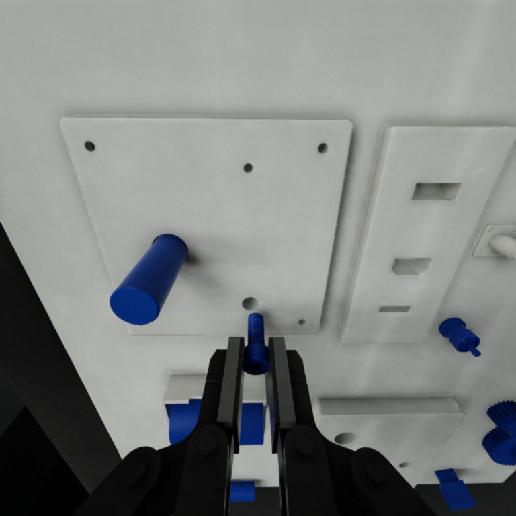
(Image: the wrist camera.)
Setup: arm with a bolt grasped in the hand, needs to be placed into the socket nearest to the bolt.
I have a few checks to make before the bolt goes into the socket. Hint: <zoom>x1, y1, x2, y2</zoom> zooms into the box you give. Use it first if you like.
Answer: <zoom>210, 260, 320, 370</zoom>
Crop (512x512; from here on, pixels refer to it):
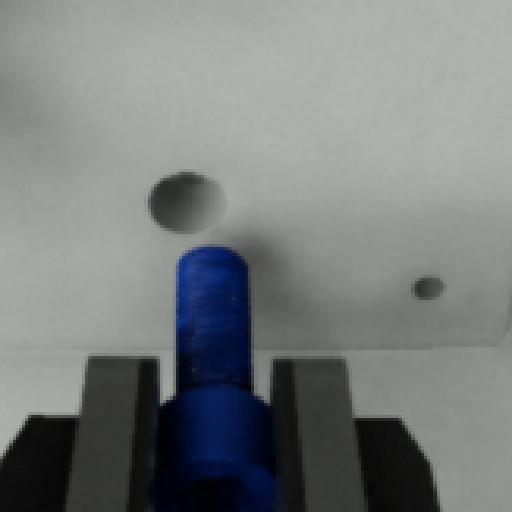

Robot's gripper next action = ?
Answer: Tilt the bolt's back end 6 degrees nearer to the camera, pivoting on its leading end. Move the bolt 3 mm to the left and 4 mm nearer to the camera. Then push it straight in.

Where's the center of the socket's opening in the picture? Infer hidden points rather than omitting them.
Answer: (188, 204)

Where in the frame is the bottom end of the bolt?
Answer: (212, 268)

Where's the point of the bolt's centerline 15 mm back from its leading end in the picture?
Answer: (214, 380)

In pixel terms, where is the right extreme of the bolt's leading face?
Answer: (249, 268)

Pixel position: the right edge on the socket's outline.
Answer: (226, 204)

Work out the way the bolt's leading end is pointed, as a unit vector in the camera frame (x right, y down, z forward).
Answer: [-0.02, -0.57, 0.82]

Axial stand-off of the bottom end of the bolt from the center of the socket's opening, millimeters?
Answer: 6 mm

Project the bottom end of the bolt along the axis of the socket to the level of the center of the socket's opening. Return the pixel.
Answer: (212, 234)
